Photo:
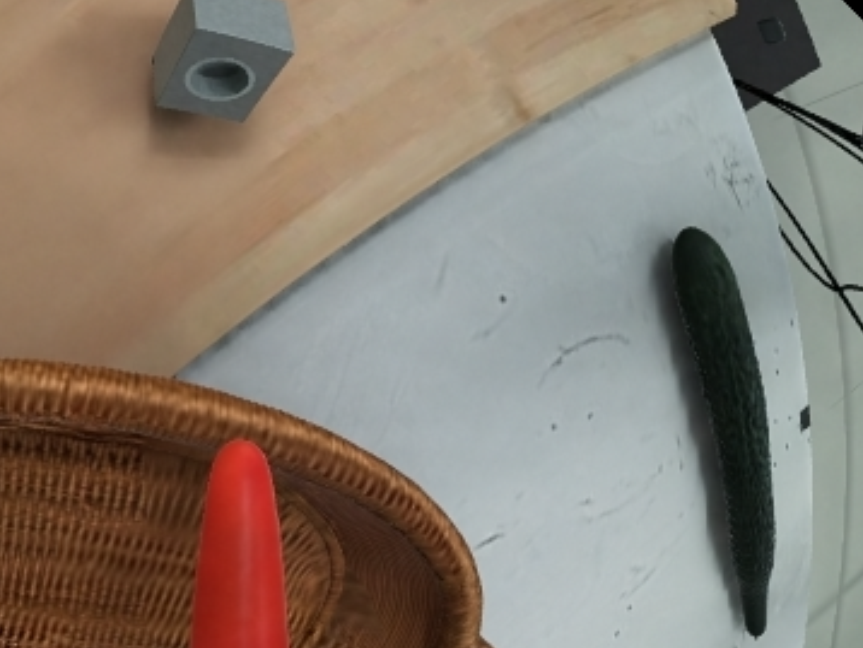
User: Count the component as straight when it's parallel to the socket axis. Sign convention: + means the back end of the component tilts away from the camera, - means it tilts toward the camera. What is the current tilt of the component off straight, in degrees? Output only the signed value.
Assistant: +9
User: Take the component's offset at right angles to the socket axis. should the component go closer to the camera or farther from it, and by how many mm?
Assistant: closer to the camera, 2.4 mm
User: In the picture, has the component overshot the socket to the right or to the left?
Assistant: It has overshot to the left.
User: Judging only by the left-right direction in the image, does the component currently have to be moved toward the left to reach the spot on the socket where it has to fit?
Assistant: No
